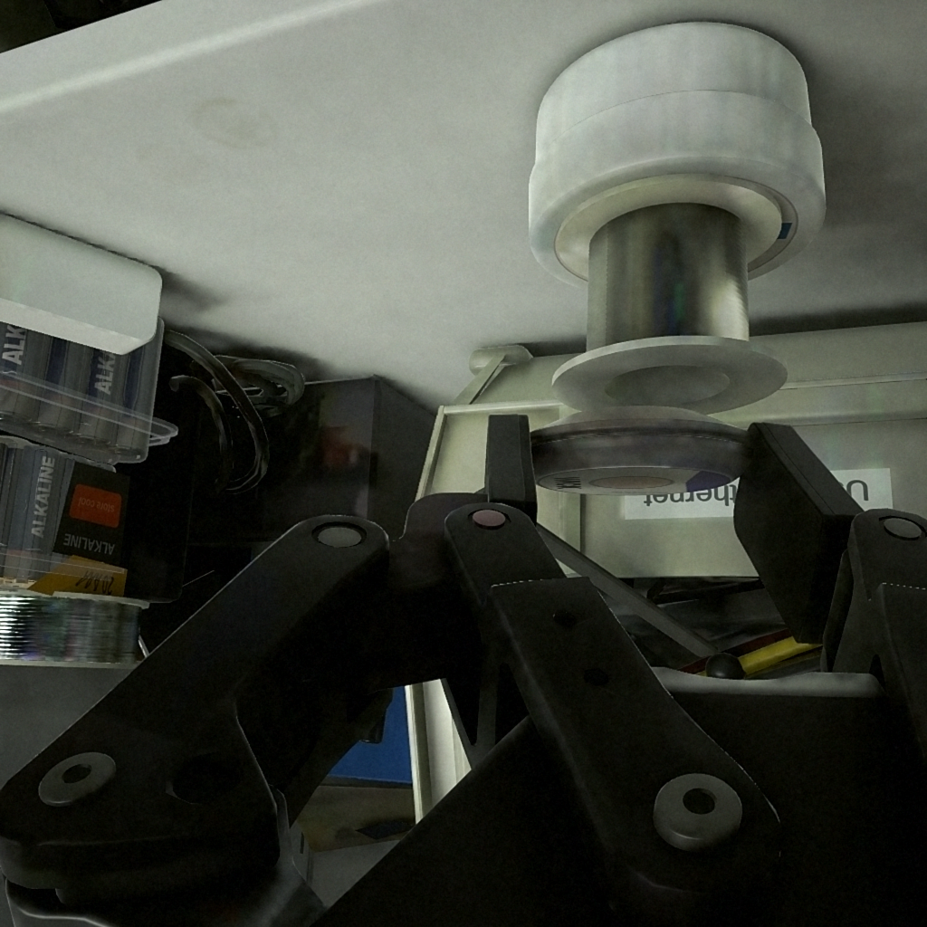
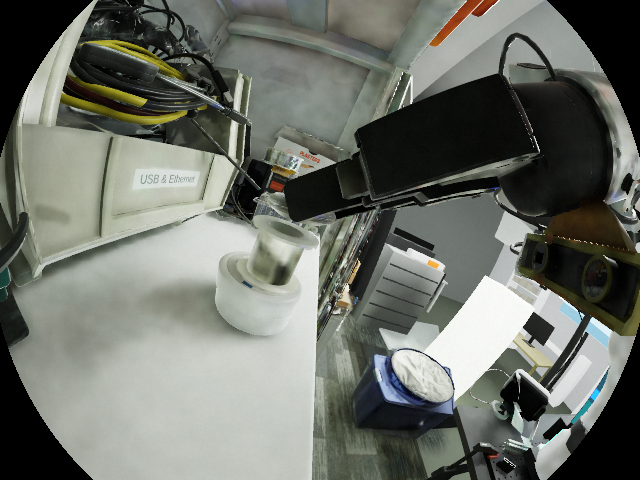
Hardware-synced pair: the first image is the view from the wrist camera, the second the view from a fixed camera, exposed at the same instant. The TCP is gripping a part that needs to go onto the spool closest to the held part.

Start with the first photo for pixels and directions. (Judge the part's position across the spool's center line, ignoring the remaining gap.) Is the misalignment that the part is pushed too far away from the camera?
No
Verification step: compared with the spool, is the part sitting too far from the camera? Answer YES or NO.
NO
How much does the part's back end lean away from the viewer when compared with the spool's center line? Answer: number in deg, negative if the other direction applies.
4.1
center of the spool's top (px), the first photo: (666, 387)
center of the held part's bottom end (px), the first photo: (632, 422)
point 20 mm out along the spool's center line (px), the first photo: (668, 490)
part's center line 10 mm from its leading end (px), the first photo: (633, 475)
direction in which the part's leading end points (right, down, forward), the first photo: [0.02, -0.99, 0.17]
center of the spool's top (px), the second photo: (286, 228)
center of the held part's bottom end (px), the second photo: (298, 218)
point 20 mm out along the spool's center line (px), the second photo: (298, 197)
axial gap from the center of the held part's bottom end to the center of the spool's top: 8 mm
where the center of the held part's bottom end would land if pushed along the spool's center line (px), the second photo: (294, 229)
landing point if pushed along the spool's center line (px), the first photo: (632, 382)
